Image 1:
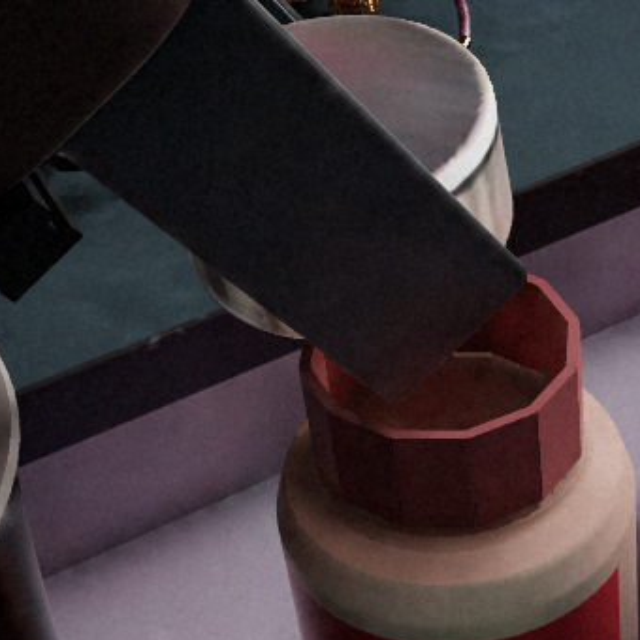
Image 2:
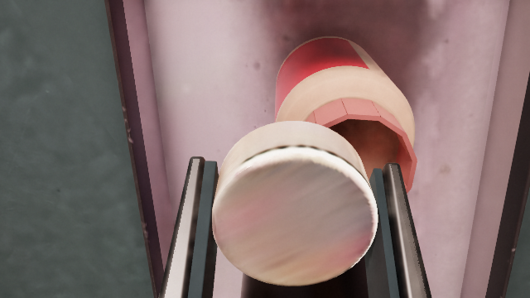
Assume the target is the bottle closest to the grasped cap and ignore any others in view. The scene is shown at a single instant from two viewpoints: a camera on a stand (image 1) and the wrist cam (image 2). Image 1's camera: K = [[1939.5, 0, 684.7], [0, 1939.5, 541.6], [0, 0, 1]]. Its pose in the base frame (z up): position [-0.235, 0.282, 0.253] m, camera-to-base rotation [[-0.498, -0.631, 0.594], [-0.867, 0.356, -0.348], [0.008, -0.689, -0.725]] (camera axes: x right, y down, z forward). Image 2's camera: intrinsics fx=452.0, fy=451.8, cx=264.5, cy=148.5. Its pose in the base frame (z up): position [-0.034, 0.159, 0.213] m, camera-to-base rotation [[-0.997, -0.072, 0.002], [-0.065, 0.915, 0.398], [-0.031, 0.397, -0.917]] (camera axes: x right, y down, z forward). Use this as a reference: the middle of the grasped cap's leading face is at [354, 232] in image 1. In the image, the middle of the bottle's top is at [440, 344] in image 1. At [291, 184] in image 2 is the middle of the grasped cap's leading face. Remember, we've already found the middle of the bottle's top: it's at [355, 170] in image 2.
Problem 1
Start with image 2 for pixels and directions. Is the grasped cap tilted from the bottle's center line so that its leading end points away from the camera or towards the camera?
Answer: towards
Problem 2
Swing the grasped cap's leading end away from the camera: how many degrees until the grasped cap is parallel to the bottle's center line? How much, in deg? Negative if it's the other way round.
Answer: 5
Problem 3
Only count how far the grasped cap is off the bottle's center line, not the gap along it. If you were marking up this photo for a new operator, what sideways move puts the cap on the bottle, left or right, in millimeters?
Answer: Right, 19 mm
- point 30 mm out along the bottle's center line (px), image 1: [418, 142]
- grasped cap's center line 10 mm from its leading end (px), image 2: [292, 206]
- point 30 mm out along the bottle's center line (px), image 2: [375, 228]
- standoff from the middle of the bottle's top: 0.006 m
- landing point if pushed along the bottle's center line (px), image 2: [291, 175]
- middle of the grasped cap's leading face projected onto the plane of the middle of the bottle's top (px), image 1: [359, 269]
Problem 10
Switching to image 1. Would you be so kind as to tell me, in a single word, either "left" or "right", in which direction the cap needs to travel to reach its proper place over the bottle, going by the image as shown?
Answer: right
